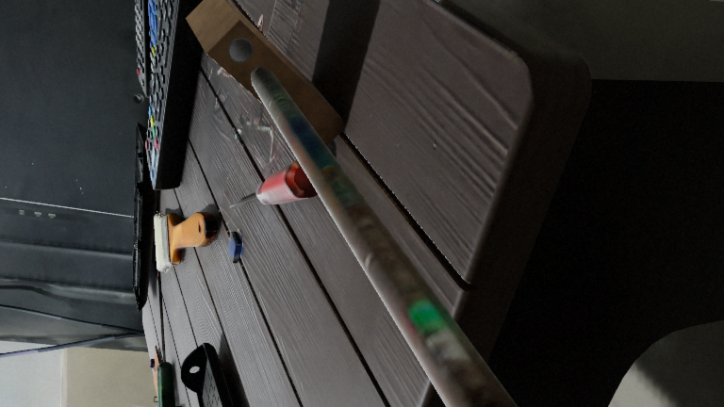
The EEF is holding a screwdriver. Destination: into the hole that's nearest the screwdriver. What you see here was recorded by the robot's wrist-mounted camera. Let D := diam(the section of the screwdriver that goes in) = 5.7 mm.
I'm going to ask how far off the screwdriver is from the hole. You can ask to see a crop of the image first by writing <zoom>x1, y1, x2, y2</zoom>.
<zoom>150, 0, 320, 170</zoom>
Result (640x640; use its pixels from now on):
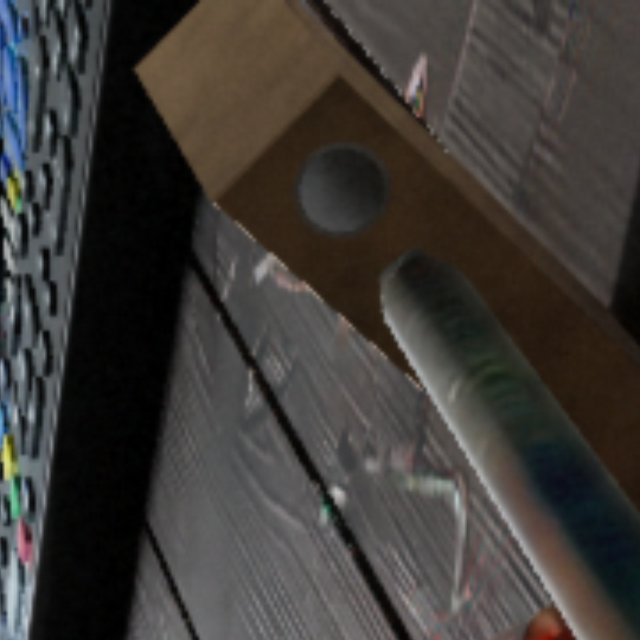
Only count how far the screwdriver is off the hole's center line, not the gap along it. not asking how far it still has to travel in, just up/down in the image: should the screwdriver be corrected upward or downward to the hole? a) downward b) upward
a
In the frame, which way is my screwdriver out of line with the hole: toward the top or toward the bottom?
top
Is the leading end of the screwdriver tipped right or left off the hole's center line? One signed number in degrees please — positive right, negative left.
4.4
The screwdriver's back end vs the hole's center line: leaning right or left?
Left
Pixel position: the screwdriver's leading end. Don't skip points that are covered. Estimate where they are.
(400, 261)
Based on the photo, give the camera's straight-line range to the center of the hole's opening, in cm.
21.3 cm
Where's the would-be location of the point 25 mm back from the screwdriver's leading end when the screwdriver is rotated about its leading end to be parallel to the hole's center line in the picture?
(512, 420)
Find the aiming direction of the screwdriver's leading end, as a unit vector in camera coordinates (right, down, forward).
[-0.30, -0.42, 0.86]
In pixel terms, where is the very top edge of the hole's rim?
(338, 148)
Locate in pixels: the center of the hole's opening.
(342, 190)
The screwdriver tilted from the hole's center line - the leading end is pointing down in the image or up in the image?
Down
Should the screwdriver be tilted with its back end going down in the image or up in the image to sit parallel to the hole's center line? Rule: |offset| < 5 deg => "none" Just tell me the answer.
Down
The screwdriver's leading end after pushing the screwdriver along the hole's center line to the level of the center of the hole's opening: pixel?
(280, 91)
